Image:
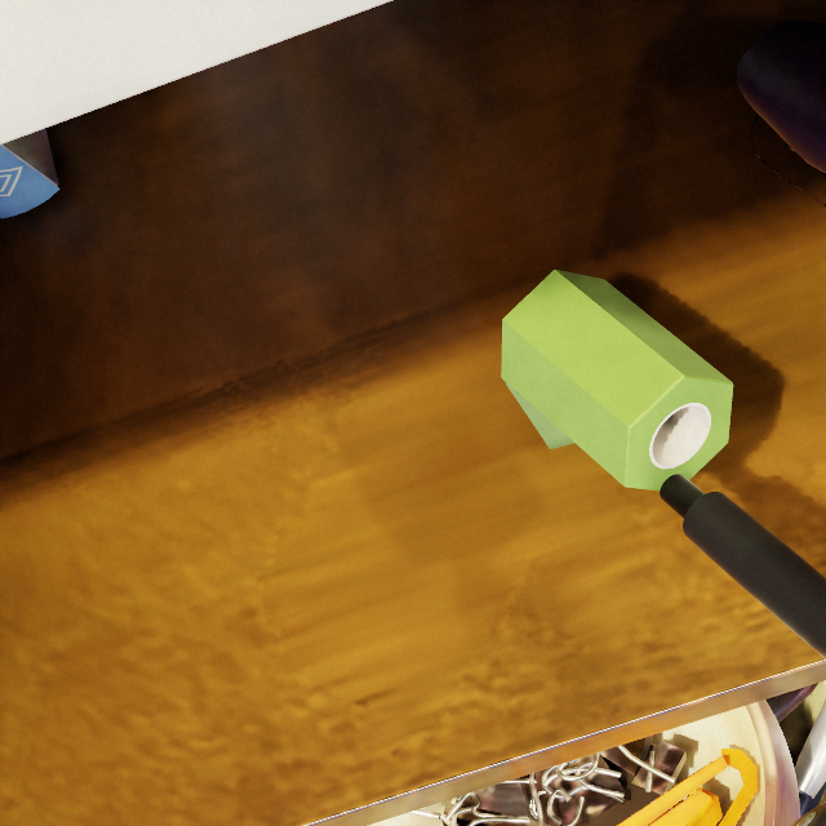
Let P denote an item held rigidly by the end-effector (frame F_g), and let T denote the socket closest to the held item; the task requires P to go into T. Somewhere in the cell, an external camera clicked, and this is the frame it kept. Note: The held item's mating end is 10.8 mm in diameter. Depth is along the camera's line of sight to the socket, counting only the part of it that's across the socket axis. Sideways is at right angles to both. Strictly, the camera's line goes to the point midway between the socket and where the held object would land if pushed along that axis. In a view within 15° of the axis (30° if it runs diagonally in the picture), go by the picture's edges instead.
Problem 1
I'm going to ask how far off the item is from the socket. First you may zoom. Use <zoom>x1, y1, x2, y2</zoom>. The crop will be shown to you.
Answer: <zoom>516, 340, 826, 650</zoom>
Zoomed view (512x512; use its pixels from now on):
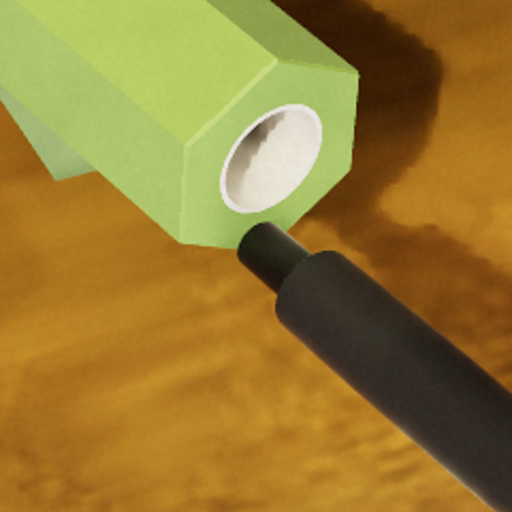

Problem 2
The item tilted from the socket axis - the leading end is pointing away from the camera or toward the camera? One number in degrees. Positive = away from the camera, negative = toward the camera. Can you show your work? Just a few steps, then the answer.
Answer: If it were straight, the item would be seen about 54° from end-on
It's seen about 52° from end-on
Its rear end leans 54 - 52 = 2° toward the camera, so its leading end points away from the camera
Answer: +2

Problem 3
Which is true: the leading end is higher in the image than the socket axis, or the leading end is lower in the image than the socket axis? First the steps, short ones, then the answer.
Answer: Leading end at [256, 242], socket at [271, 159]
Gap along the axis ≈ 3.2 mm
Pushed straight in, it lands at [239, 227]
Its miss has a component of 72.7 px down in the image
Scale that way ≈ 8.91 px/mm
Offset = 72.7 / 8.91 = 8.2 mm
Answer: lower
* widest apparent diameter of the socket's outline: 116 px
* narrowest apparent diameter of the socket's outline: 69 px
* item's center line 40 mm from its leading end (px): [485, 437]
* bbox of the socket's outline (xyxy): [225, 109, 317, 208]
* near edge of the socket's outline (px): [245, 136]
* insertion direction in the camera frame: [-0.54, -0.52, 0.66]
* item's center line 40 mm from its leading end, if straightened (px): [489, 444]
